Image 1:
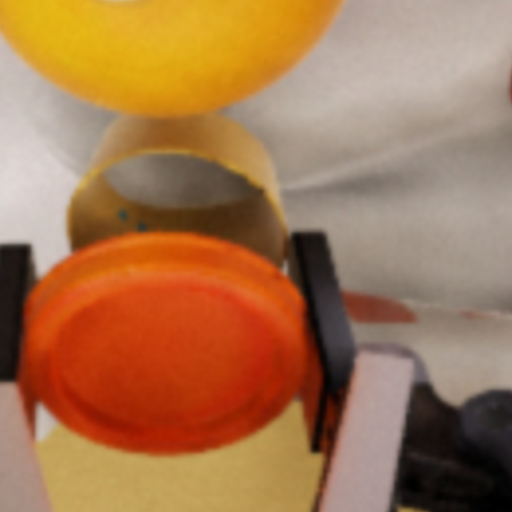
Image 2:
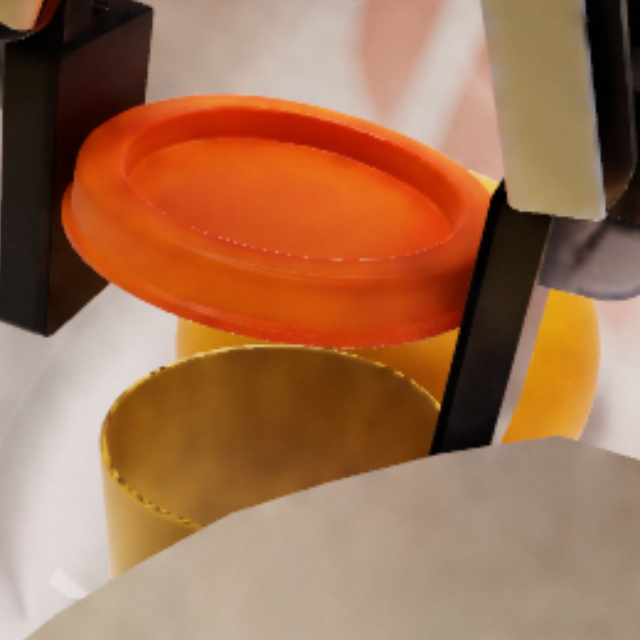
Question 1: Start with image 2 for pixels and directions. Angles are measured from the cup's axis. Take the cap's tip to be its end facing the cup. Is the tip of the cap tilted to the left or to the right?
The tip is tilted to the left.

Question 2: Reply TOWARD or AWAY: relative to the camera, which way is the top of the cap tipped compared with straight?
TOWARD

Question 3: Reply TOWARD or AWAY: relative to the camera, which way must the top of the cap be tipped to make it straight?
AWAY

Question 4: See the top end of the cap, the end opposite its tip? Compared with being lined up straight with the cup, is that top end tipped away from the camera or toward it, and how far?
Toward the camera, 2 degrees.
